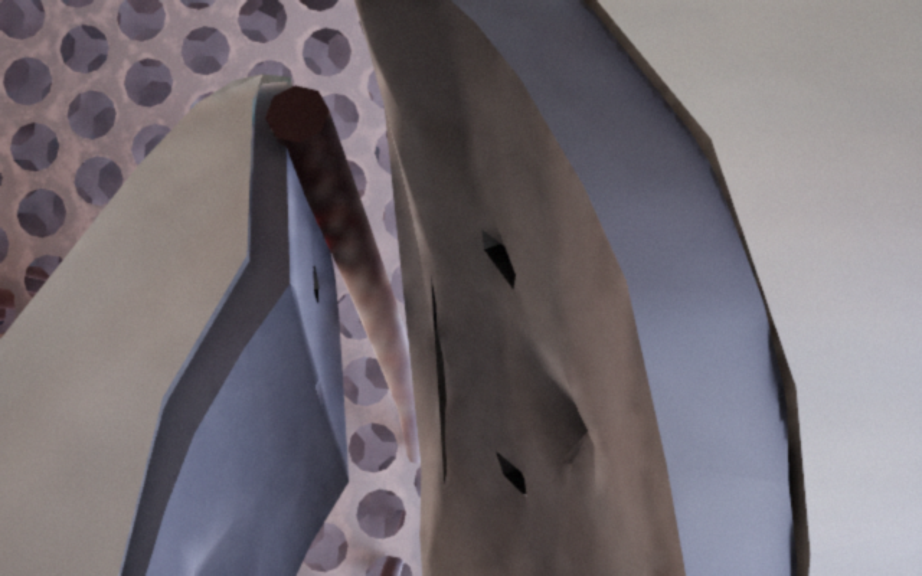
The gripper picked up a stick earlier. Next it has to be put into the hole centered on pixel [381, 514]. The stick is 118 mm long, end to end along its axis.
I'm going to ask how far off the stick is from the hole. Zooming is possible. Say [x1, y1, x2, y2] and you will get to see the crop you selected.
[310, 256, 630, 576]
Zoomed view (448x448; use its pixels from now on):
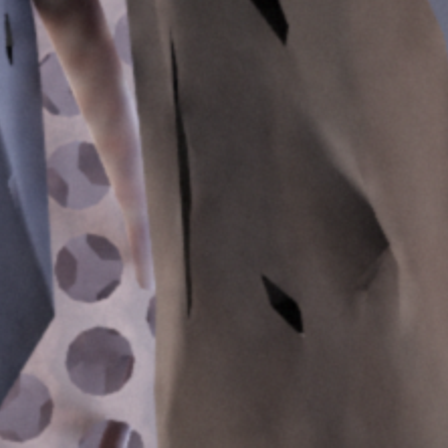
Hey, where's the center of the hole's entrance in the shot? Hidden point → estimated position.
(100, 361)
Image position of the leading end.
(149, 277)
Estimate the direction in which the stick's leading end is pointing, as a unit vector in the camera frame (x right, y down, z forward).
[0.01, 0.30, 0.96]
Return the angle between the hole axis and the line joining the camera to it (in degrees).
11.7
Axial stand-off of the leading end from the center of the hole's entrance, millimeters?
Unclear when looking along the axis: about 0 to 10 mm. A side view would help.
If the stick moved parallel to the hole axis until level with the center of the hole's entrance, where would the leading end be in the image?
(151, 272)
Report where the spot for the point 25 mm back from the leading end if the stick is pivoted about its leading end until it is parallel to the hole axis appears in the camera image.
(136, 312)
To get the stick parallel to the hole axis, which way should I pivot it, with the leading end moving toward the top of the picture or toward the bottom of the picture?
up
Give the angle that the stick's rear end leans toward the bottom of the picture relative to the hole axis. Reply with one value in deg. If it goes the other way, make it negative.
-15.6
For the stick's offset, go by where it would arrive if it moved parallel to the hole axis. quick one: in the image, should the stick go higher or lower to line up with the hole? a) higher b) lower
b
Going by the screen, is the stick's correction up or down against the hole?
The correction is down on the screen.
